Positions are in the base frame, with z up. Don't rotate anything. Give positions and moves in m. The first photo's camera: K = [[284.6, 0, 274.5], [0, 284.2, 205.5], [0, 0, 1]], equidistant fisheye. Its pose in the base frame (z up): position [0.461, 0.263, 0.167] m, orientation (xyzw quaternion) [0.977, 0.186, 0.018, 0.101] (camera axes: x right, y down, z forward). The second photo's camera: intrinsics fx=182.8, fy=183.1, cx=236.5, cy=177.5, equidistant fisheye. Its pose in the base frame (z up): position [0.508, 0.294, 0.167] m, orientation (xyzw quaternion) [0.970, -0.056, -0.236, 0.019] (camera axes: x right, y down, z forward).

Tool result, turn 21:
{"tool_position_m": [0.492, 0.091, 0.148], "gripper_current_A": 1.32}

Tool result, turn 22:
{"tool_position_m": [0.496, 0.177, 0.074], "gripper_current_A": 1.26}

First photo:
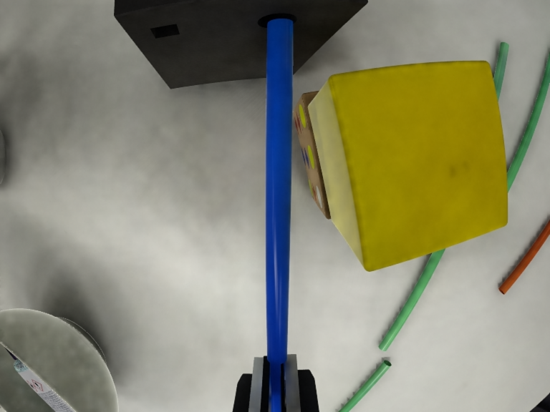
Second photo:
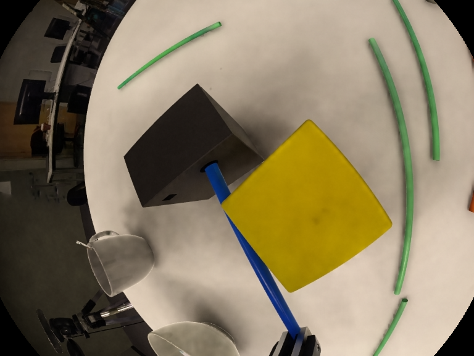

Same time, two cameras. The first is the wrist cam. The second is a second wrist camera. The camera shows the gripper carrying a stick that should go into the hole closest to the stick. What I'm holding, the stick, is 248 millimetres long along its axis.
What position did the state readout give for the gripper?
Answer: [0.496, 0.177, 0.074]
